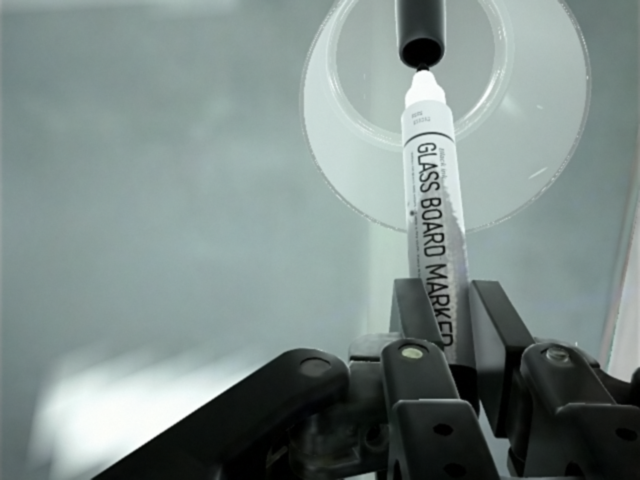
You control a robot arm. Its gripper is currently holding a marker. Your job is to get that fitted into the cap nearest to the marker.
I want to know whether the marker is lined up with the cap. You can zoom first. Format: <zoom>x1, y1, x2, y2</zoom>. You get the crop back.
<zoom>340, 0, 490, 150</zoom>
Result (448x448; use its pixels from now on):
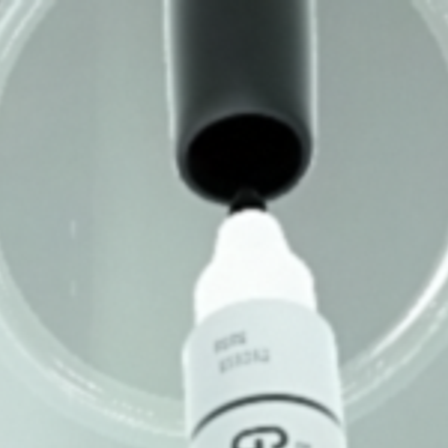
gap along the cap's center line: 9.4 mm
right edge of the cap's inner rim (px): (303, 153)
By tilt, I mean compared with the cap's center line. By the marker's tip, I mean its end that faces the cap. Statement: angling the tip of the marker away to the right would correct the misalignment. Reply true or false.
true
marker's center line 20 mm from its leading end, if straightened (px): (250, 328)
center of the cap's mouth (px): (244, 158)
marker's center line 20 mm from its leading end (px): (256, 322)
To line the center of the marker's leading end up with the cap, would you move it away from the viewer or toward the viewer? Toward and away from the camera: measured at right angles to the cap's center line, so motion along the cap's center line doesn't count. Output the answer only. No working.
away
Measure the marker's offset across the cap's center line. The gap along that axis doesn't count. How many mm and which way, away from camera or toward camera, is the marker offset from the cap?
4.2 mm toward the camera.
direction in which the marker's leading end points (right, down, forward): [0.03, -0.84, 0.55]
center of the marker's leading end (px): (246, 191)
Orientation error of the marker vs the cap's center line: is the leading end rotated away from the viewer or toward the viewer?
away
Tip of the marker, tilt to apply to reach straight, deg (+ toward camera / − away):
2°
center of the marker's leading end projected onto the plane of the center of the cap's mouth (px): (243, 130)
